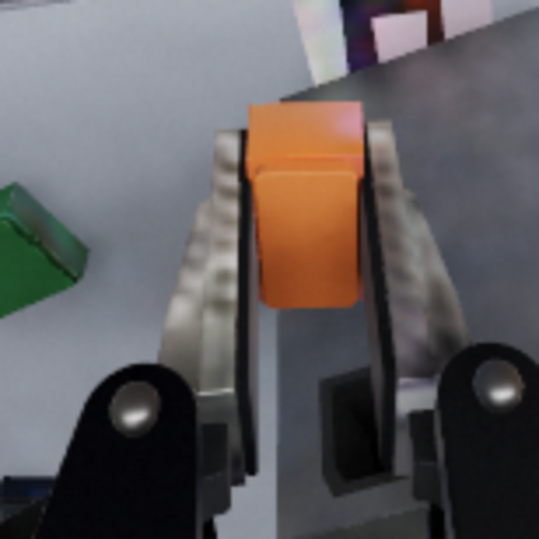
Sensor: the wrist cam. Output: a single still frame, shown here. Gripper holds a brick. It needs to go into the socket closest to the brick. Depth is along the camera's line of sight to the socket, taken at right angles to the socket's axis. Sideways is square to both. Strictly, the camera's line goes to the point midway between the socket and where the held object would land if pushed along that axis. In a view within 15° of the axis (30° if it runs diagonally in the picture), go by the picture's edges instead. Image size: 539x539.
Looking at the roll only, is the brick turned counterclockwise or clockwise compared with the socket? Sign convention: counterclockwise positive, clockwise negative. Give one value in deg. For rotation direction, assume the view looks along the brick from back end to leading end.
-1
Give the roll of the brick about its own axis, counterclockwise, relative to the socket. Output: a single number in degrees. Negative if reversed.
-1
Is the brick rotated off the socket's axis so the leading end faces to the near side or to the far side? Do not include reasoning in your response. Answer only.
far side
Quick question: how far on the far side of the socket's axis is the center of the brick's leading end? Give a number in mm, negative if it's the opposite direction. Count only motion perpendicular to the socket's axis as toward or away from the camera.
+0.4
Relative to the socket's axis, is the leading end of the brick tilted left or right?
left
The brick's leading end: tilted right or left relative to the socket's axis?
left
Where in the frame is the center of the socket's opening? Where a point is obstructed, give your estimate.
(389, 417)
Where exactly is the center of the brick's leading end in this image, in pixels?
(310, 278)
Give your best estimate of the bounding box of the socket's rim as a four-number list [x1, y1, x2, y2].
[331, 354, 455, 485]
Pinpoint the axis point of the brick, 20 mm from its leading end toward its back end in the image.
(307, 191)
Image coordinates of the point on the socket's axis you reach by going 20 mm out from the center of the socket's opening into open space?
(343, 352)
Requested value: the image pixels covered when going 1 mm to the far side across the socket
5.4
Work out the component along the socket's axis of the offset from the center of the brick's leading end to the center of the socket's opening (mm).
36.9
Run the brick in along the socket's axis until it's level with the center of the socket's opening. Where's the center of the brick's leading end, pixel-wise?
(399, 405)
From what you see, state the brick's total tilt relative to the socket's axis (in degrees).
23
